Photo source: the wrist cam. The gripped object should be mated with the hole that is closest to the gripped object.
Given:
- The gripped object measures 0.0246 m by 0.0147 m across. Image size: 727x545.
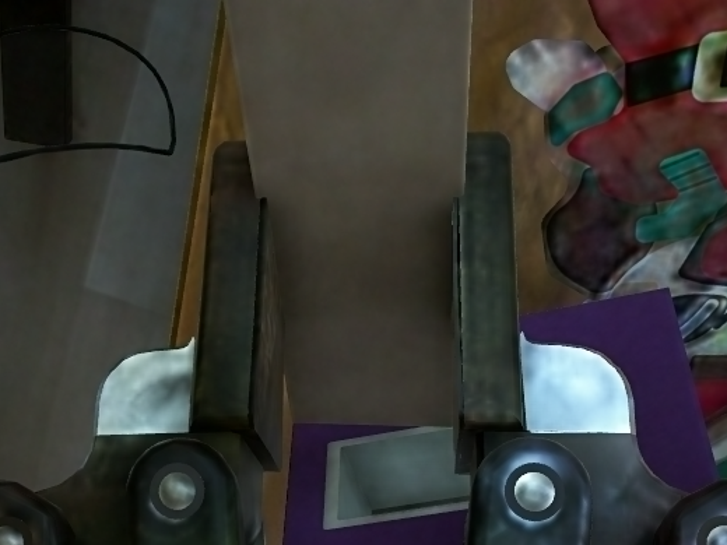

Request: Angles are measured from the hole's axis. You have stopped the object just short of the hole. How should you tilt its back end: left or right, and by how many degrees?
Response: Left, 12°
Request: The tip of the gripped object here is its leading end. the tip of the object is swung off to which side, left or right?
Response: left
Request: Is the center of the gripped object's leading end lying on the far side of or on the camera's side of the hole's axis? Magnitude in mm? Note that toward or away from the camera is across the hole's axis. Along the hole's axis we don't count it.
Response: Far side, 0.5 mm
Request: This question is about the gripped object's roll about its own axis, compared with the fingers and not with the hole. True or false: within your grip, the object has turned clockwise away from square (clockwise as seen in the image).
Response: True
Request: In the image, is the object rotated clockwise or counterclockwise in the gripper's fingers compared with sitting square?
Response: clockwise
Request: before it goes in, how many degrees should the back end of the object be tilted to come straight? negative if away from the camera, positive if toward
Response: -10°
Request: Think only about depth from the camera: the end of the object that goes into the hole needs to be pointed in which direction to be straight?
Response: Toward the camera
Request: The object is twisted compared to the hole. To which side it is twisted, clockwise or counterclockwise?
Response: Clockwise
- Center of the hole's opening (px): [411, 471]
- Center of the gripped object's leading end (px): [374, 386]
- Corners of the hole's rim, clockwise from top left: [340, 447], [483, 423], [488, 498], [337, 520]
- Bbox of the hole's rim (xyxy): [337, 423, 488, 520]
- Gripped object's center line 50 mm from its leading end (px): [361, 138]
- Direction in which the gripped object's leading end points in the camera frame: [0.07, 0.63, 0.77]
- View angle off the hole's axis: 40°
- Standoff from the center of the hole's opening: 21.4 mm
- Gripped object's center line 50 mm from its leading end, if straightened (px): [262, 125]
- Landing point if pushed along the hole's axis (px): [410, 469]
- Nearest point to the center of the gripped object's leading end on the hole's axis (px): [375, 388]
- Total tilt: 16°
